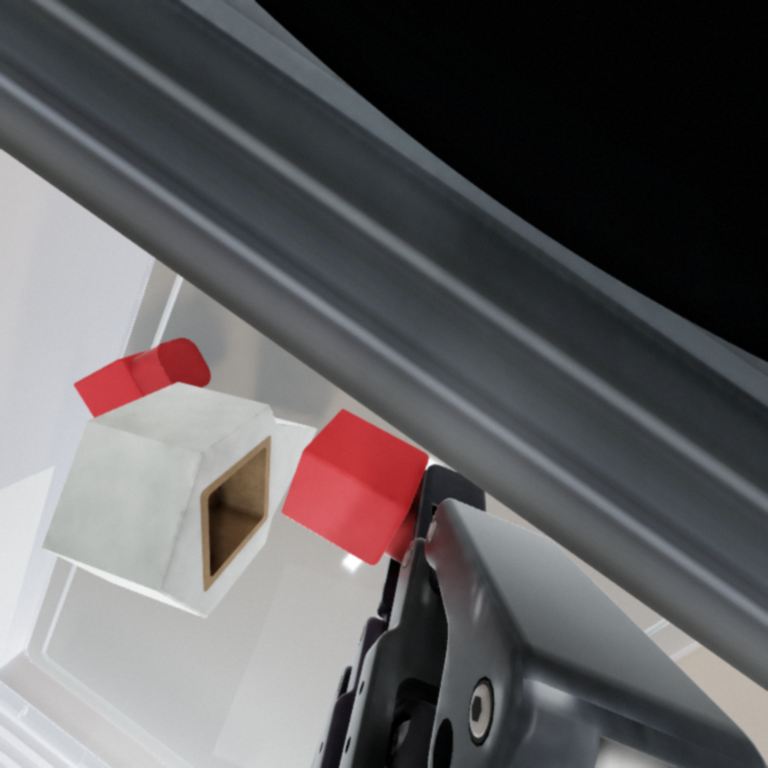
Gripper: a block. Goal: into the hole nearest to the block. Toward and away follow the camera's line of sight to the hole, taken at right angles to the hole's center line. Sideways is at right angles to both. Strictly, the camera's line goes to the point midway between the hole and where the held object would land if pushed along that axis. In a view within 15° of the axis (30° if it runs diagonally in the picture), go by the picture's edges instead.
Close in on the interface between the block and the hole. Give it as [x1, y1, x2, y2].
[110, 290, 560, 740]
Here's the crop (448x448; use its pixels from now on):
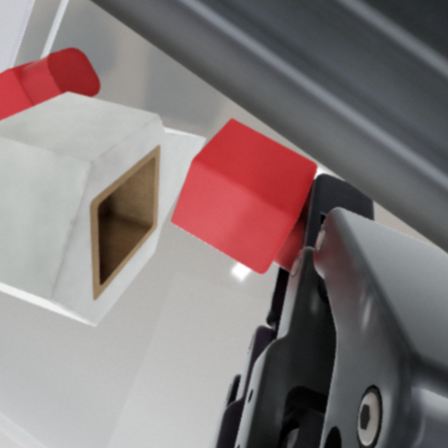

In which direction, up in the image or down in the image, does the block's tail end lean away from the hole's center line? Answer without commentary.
down

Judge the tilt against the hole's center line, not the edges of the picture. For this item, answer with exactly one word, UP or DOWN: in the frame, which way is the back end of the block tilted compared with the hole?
DOWN

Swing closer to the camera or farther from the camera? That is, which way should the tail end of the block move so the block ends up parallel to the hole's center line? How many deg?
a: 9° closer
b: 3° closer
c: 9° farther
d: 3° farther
a

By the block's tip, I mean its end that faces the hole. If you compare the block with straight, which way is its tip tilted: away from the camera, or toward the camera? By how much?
Toward the camera, 9 degrees

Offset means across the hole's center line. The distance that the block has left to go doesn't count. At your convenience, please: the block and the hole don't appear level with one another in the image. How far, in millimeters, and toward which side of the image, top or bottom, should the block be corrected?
Toward the bottom, 24.3 mm
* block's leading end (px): (202, 167)
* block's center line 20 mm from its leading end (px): (249, 194)
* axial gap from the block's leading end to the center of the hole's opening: 23.9 mm
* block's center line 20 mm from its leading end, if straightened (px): (253, 181)
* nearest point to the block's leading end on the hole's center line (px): (186, 234)
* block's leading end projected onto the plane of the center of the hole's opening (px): (144, 152)
